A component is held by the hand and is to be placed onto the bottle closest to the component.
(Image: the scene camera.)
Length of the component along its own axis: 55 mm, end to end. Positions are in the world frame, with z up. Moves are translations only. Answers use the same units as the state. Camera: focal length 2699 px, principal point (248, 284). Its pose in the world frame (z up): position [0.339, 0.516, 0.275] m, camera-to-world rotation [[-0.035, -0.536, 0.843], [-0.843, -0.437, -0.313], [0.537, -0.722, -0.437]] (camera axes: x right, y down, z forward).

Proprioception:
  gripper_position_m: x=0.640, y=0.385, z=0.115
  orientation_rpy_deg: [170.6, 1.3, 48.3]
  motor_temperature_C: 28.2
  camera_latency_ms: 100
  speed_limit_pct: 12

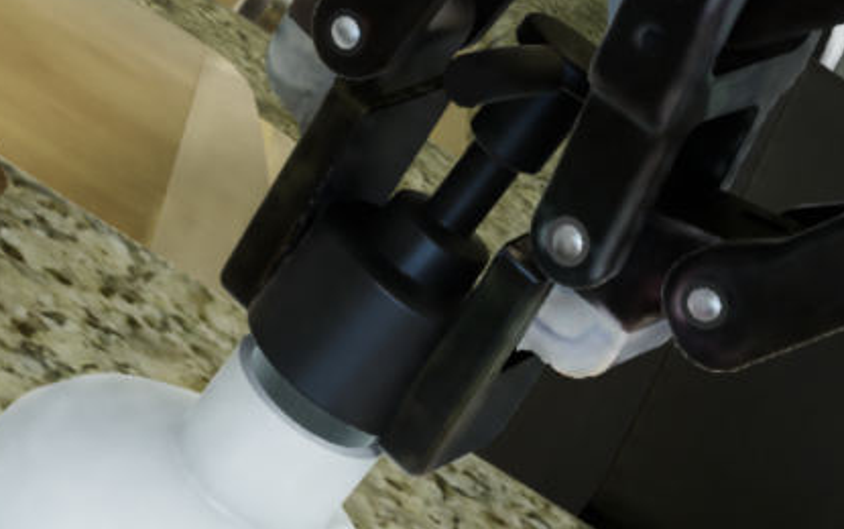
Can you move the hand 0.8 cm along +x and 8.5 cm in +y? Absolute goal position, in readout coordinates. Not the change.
x=0.648, y=0.470, z=0.115
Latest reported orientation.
[170.6, 1.3, 48.3]
